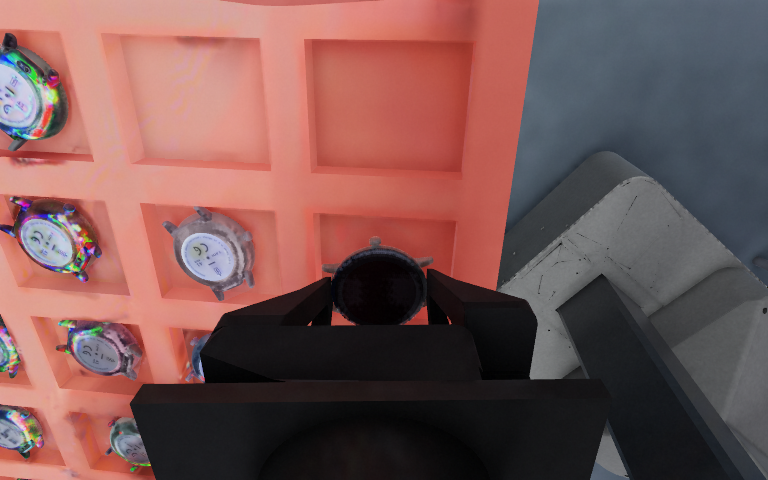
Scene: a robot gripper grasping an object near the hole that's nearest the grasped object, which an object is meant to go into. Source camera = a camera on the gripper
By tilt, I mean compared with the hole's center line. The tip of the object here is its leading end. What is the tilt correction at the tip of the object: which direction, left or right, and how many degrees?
Right, 7°
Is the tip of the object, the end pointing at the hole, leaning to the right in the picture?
No
